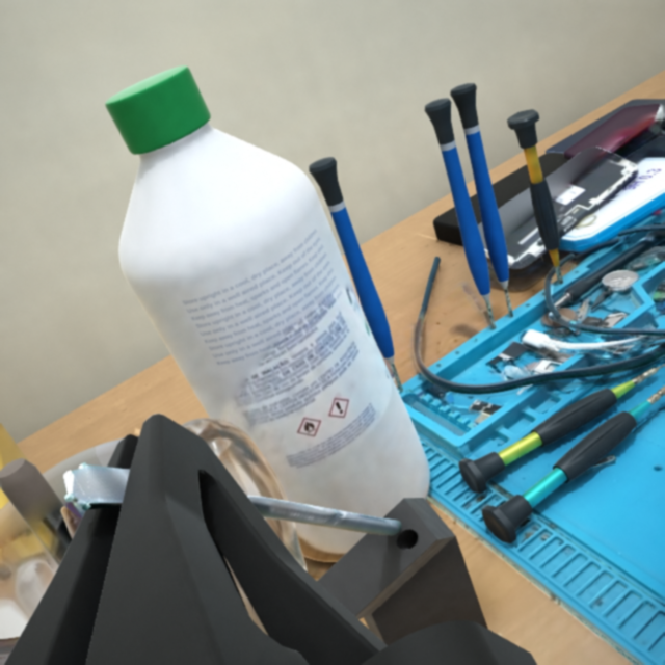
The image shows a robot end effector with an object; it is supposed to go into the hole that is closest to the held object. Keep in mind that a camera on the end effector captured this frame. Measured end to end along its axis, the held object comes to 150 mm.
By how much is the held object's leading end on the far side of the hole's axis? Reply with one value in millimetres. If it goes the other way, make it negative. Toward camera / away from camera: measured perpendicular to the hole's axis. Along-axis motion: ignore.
3
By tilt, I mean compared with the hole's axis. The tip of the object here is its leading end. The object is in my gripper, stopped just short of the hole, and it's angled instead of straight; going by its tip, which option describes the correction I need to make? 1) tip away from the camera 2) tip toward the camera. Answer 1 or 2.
2
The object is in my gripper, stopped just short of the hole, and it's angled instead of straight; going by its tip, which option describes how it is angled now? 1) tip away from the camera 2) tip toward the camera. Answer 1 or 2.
1
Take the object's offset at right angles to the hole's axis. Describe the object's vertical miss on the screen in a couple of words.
Too far up
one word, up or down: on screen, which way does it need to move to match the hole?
down
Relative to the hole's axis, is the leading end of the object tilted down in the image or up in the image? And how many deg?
Down, 5°
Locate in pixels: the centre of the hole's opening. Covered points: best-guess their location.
(407, 539)
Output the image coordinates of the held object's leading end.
(395, 528)
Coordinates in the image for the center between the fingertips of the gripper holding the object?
(161, 440)
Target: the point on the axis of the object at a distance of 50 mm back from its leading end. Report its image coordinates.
(337, 518)
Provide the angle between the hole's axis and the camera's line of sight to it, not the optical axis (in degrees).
19°
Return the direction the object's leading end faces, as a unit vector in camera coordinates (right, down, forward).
[0.40, 0.31, 0.86]
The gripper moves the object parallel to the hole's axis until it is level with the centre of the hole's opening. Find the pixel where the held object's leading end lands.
(396, 528)
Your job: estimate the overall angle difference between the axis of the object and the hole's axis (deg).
6°
